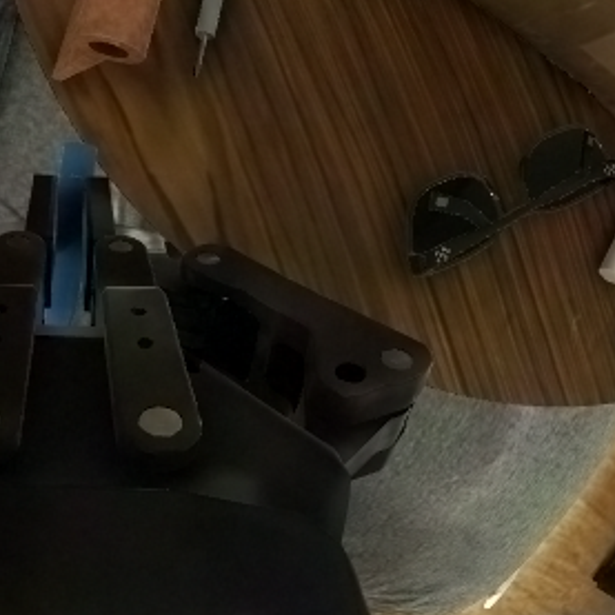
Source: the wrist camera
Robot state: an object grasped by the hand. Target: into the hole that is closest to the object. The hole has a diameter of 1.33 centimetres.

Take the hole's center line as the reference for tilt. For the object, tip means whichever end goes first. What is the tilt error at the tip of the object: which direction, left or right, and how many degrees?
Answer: Left, 9°
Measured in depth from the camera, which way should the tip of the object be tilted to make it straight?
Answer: Toward the camera
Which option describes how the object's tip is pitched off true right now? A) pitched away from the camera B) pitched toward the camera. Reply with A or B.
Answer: A
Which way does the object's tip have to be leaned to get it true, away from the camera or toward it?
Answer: Toward
